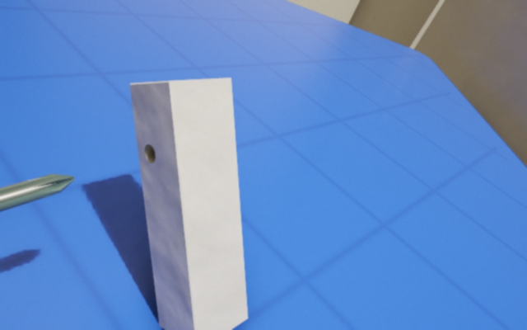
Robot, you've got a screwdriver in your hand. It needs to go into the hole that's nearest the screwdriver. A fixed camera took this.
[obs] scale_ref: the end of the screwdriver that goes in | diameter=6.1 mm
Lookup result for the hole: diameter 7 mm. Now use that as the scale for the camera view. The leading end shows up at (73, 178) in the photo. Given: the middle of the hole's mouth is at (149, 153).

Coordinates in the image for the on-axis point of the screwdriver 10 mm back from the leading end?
(37, 188)
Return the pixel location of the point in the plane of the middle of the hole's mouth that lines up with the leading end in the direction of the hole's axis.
(154, 160)
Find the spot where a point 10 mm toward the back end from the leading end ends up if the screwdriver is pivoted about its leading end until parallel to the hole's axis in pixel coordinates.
(37, 185)
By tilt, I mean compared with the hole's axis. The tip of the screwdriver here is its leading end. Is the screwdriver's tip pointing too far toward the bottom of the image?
No
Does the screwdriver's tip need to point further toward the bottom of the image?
Yes
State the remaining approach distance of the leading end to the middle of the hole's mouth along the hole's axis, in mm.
28 mm
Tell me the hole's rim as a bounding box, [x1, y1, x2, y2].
[144, 144, 155, 163]
